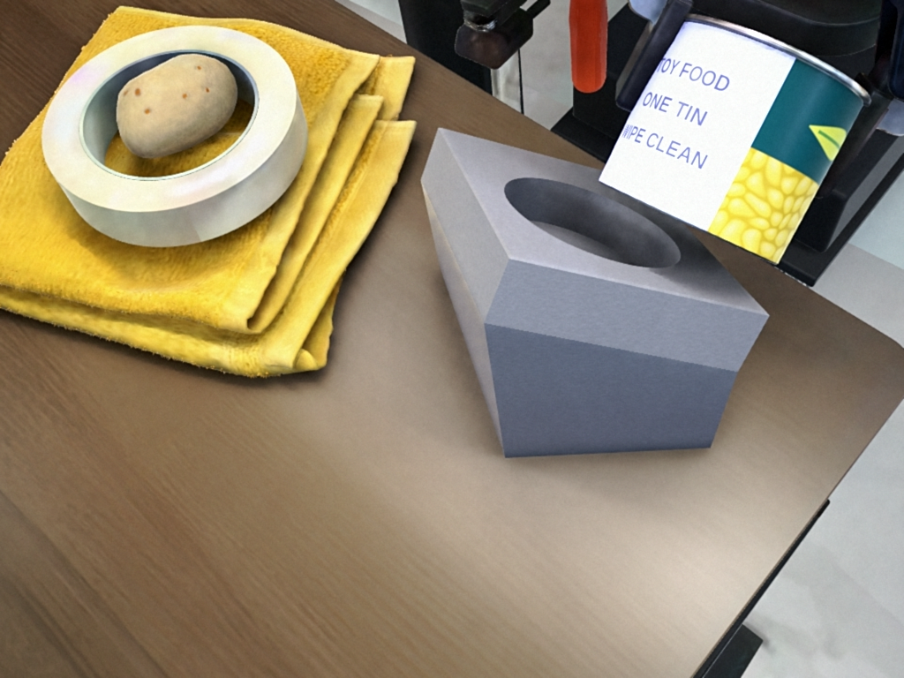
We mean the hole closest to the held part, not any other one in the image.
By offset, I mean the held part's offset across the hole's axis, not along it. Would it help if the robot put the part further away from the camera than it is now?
Yes
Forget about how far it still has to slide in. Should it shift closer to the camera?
No
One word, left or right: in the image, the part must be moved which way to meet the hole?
left
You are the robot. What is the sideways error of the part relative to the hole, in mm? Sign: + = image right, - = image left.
+28.3 mm
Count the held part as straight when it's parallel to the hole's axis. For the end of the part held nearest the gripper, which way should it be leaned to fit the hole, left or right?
left
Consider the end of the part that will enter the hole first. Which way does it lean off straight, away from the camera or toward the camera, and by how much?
Toward the camera, 15°
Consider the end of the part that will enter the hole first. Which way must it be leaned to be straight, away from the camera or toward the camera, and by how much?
Away from the camera, 15°
